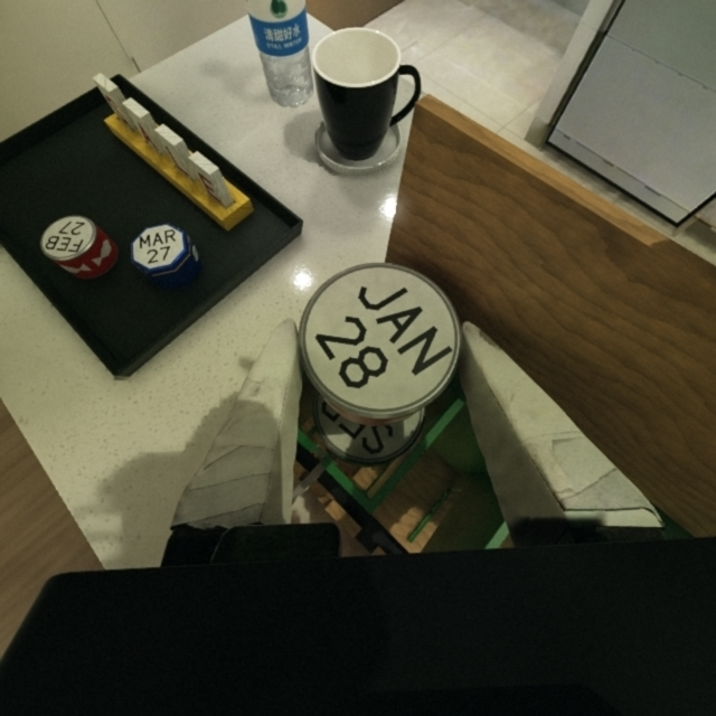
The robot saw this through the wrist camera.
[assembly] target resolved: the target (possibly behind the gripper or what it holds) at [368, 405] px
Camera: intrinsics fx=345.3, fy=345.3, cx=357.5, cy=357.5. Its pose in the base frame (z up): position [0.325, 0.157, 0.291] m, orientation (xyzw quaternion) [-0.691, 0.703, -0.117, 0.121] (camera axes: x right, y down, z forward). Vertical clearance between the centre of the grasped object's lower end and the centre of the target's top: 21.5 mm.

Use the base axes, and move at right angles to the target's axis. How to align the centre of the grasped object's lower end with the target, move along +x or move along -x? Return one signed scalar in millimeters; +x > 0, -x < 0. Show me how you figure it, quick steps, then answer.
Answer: Move right ≈ -3.0 mm, along [-0.02, -1.00, 0.00]
Move down in the image ≈ 14.2 mm, along [-1.00, 0.02, 0.00]
x: -3.0 × -0.02 + 14.2 × -1.0 = -14.1 mm
Final answer: -14.1
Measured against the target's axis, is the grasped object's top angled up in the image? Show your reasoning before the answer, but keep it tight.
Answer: Lower end at [375, 361]
30 mm back along its center line: [379, 340]
If it were straight, that would be at [379, 334]
The difference has a component of 5.9 px down in the image
At about 2.69 px/mm, that's 5.9 / 2.69 = 2.2 mm
Its top leans asin(2.2 / 30) = 4° that way, so its lower end points up in the image
Final answer: no
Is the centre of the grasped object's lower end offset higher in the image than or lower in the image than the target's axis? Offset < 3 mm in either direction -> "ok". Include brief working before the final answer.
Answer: Lower end at [375, 361], target at [368, 405]
Gap along the axis ≈ 21.5 mm
Pushed straight on, it lands at [374, 376]
Its miss has a component of 28.9 px up in the image
Scale that way ≈ 2.04 px/mm
Offset = 28.9 / 2.04 = 14.2 mm
Final answer: higher
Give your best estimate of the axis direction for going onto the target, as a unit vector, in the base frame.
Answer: [0.00, 0.00, -1.00]
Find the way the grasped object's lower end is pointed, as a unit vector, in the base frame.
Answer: [0.07, -0.01, -1.00]
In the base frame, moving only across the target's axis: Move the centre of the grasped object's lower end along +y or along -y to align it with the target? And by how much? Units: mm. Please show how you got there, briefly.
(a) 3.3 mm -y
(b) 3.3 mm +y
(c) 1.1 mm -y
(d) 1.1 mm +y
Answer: Move right ≈ -3.0 mm, along [-0.02, -1.00, 0.00]
Move down in the image ≈ 14.2 mm, along [-1.00, 0.02, 0.00]
y: -3.0 × -1.0 + 14.2 × 0.02 = 3.3 mm
Final answer: b
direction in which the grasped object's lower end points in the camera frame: [0.01, 0.26, 0.97]
